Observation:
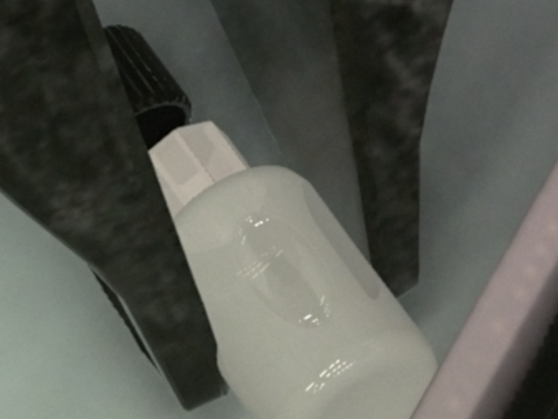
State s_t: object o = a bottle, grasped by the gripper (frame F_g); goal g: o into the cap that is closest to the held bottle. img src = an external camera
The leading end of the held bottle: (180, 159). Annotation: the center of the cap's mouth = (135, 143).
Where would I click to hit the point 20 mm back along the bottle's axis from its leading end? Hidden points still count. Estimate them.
(268, 281)
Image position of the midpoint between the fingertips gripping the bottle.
(241, 268)
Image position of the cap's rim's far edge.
(149, 163)
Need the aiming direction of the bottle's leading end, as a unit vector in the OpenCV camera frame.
[-0.46, -0.68, 0.57]
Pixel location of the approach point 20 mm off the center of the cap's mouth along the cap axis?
(225, 273)
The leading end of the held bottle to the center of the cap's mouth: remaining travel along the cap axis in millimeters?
8.4 mm
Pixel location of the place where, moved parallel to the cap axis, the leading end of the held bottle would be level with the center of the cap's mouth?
(142, 105)
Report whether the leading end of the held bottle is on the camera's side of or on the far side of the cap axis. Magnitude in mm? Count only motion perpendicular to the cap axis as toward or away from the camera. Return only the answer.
7.9 mm to the camera's side
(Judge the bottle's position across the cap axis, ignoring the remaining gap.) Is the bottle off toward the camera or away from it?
toward
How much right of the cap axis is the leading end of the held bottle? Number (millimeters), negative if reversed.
3.2
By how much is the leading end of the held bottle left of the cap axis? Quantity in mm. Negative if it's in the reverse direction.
-3.2
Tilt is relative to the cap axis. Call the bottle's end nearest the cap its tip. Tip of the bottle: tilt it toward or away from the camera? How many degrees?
Toward, 9°
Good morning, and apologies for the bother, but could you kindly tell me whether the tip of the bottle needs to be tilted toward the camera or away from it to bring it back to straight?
Toward
